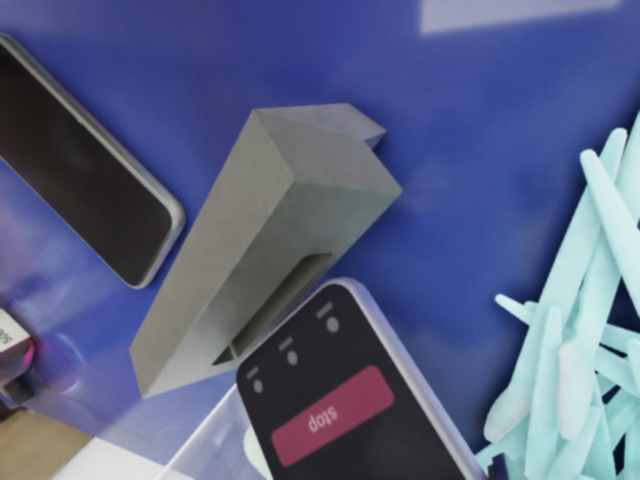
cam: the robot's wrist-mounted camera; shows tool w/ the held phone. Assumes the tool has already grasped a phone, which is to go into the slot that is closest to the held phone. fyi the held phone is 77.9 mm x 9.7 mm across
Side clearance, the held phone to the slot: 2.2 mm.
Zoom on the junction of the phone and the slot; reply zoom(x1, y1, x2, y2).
zoom(170, 170, 480, 480)
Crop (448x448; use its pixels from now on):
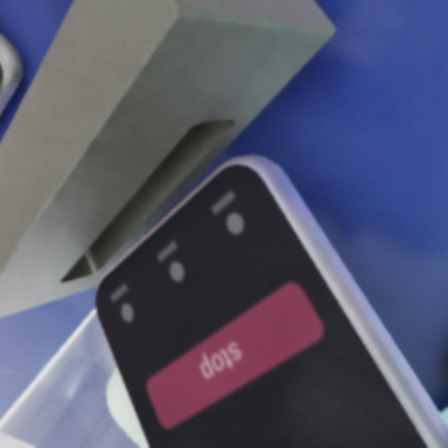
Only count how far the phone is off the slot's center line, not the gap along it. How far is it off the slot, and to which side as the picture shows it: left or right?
6.3 mm to the right
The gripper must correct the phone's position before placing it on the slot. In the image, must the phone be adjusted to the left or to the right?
To the left
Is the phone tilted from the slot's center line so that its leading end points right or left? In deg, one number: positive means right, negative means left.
-0.9
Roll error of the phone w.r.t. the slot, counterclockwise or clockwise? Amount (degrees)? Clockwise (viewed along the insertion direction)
7.8° clockwise
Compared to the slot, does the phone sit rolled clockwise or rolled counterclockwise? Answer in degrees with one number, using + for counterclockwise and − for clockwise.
-7.8
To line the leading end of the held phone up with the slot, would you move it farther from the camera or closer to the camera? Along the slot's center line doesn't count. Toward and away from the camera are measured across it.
closer
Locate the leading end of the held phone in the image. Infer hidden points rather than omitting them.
(165,220)
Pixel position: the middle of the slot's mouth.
(136,212)
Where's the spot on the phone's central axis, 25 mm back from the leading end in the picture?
(206,303)
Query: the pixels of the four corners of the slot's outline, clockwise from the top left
(195,122), (239,118), (97,272), (57,284)
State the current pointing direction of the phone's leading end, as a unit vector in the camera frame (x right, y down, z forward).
[-0.48, -0.77, 0.43]
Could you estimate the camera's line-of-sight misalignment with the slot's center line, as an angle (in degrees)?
71.2
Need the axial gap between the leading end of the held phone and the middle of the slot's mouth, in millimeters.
3.5
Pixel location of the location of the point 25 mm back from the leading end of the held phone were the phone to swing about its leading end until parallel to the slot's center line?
(205,304)
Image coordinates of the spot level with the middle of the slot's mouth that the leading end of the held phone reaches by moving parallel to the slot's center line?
(160,210)
